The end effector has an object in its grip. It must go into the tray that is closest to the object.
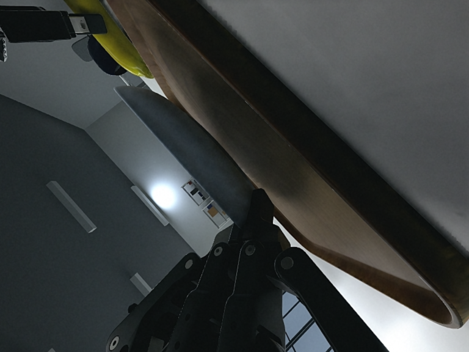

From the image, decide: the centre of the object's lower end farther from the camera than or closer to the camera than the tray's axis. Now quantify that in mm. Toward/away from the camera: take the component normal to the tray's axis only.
Unclear from this view: probably between 1.0 mm farther and 24.0 mm farther. A closer look or another angle would help.
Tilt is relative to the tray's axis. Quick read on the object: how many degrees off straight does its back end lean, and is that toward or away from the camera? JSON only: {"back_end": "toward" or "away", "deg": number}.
{"back_end": "toward", "deg": 2}
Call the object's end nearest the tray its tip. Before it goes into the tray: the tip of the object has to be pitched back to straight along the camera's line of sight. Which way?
Toward the lens
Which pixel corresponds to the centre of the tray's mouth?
(230, 150)
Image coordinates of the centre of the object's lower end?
(219, 159)
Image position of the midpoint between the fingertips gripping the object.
(258, 198)
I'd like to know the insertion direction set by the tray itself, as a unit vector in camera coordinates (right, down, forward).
[0.74, -0.66, 0.11]
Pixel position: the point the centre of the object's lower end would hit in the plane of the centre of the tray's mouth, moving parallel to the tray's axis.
(229, 150)
